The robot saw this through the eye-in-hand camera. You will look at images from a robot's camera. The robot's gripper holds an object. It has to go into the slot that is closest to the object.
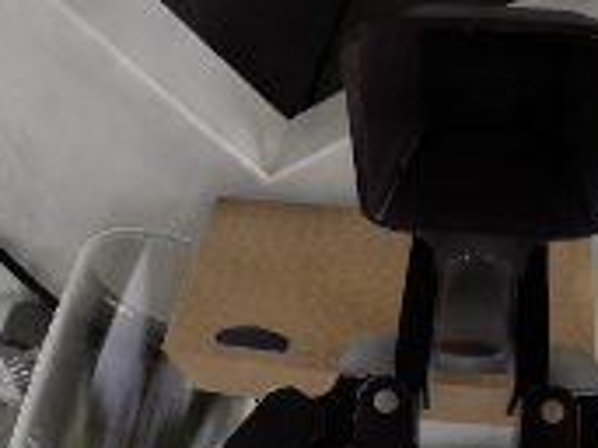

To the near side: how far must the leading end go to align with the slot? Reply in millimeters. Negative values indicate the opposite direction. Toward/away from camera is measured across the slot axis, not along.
0.1
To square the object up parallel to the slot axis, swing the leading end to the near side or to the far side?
Near side
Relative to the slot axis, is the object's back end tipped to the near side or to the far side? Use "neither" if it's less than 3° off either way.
Near side
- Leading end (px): [465, 353]
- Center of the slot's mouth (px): [468, 360]
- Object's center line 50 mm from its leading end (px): [469, 297]
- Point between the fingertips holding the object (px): [477, 257]
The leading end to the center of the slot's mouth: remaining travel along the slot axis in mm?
Unclear from this far: probably 0 to 10 mm. A closer look would help.
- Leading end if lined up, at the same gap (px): [468, 353]
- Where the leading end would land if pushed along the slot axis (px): [465, 360]
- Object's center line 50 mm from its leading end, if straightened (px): [472, 274]
